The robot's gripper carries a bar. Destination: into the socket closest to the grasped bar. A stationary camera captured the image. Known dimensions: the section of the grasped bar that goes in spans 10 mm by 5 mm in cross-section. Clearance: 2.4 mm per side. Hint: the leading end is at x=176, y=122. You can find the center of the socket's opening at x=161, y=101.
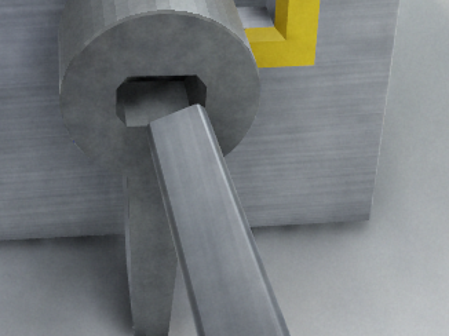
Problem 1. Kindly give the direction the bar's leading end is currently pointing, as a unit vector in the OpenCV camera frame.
[-0.09, -0.42, 0.90]

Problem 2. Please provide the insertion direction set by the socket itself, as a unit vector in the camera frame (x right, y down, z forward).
[-0.06, -0.50, 0.86]

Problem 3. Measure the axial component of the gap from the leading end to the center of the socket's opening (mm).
5

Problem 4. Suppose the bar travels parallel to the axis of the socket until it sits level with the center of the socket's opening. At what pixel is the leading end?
x=172, y=103

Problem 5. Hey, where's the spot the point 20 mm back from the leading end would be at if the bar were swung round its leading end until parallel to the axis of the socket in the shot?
x=193, y=203

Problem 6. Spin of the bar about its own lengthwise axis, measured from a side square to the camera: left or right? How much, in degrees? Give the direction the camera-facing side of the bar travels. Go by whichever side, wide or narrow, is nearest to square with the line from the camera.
5° left

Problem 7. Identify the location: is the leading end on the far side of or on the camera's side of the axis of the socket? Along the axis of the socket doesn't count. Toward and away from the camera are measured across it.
far side

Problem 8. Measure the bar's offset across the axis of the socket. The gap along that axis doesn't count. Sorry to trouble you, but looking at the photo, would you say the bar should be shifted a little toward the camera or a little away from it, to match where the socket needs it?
toward

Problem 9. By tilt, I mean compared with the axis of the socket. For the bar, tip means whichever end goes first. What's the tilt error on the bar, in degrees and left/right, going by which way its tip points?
3° left

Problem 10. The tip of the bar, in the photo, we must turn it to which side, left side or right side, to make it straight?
right

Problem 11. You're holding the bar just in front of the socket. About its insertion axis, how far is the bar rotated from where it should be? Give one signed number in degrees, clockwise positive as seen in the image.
-22°

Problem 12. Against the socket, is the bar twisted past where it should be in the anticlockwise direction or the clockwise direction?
anticlockwise

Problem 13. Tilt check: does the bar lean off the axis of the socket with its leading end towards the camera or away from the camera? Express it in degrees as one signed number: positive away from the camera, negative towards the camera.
5

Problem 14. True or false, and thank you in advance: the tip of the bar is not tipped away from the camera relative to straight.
False

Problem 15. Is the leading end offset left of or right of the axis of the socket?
right

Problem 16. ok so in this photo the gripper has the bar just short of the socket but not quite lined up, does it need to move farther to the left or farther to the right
farther to the left
